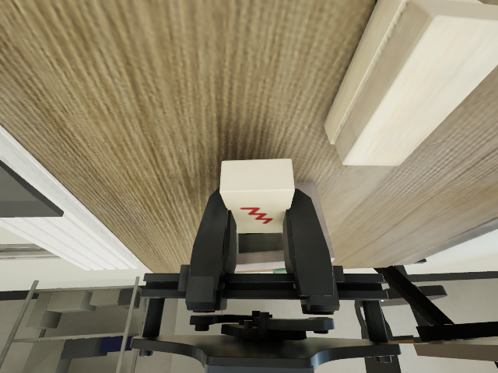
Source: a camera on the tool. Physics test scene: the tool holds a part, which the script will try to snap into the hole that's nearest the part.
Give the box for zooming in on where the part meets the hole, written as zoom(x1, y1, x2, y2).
zoom(190, 110, 340, 260)
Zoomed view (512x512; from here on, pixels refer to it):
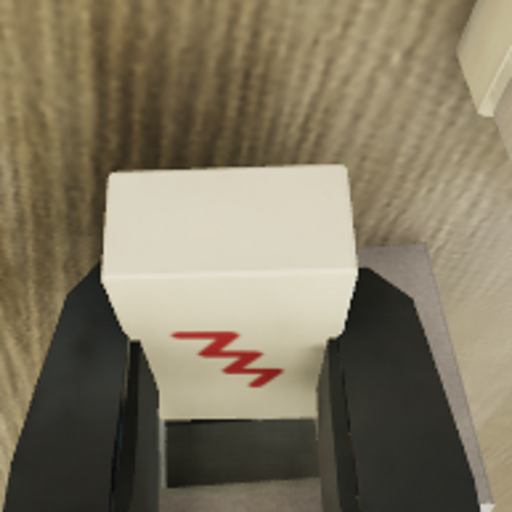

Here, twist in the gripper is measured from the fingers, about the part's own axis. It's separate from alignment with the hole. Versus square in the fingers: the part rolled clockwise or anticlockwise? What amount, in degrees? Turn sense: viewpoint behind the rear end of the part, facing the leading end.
1° anticlockwise

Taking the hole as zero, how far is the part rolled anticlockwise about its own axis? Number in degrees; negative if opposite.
-3

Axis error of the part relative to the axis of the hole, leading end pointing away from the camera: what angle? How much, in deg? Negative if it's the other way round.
7

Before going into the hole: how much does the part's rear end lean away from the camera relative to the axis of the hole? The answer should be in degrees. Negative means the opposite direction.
-7

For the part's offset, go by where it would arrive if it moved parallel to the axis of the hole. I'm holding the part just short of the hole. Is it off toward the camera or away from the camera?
It's off away from the camera.

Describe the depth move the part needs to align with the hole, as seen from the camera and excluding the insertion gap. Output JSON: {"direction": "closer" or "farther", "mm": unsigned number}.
{"direction": "closer", "mm": 7.7}

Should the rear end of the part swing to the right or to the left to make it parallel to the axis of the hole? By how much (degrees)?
0°

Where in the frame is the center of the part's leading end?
[239, 380]

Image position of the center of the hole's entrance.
[241, 440]

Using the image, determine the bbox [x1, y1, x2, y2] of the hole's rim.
[159, 394, 329, 488]

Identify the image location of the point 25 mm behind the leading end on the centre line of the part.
[236, 330]

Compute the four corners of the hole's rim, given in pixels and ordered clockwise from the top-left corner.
[159, 406], [316, 394], [329, 476], [161, 488]

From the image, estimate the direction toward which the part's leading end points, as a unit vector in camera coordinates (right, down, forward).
[0.06, 0.45, 0.89]

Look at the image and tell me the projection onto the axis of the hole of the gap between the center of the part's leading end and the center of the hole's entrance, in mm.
10.2

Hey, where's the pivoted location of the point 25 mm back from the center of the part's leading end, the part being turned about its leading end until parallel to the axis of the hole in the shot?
[234, 312]

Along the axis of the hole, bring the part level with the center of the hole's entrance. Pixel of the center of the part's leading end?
[240, 402]

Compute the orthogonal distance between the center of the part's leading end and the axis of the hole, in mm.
7.7
